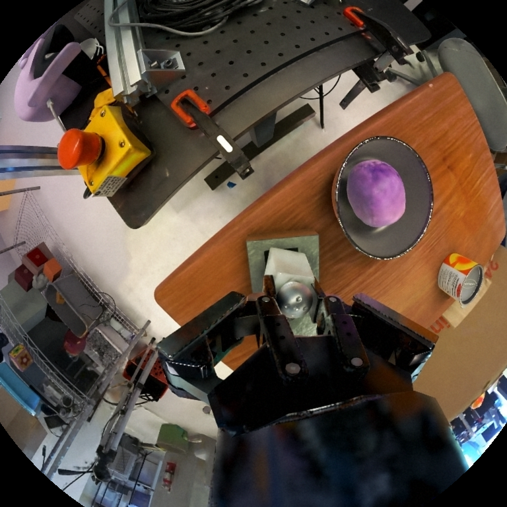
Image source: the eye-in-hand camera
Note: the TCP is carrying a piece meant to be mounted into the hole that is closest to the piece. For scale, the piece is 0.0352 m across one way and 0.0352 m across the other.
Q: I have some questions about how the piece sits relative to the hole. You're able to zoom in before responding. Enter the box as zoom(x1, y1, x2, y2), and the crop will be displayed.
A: zoom(230, 210, 350, 330)
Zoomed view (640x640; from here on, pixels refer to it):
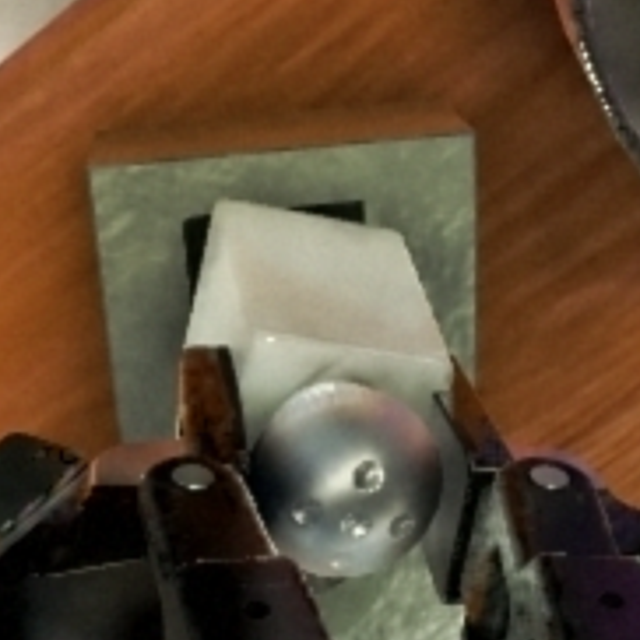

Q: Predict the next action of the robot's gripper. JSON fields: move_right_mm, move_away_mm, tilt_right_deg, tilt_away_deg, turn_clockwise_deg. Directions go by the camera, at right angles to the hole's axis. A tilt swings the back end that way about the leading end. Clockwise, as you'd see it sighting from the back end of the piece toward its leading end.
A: {"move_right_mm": -0.4, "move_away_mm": -0.3, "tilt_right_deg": 0, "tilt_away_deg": 1, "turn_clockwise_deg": -16}

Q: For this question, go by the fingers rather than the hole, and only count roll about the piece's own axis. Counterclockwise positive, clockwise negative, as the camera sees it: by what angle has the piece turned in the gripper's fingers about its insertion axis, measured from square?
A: -8.5°

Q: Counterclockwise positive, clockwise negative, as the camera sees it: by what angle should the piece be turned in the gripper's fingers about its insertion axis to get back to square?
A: 8.5°

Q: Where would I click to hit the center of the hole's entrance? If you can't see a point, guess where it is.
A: (286, 300)

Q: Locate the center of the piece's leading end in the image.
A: (289, 303)

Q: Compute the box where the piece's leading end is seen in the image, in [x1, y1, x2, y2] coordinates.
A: [178, 195, 403, 402]

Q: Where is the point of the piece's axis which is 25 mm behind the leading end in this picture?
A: (305, 355)

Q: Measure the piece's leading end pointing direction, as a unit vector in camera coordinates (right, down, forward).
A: [0.03, -0.28, 0.96]

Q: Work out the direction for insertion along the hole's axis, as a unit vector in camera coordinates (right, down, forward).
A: [0.03, -0.31, 0.95]

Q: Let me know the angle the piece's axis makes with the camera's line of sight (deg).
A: 21.0 deg

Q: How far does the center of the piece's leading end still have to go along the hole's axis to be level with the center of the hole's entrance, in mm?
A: 1 mm

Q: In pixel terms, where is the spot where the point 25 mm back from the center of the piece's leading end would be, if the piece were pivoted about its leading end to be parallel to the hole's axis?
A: (306, 358)

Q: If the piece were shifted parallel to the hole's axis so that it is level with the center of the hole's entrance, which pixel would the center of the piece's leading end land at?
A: (289, 301)
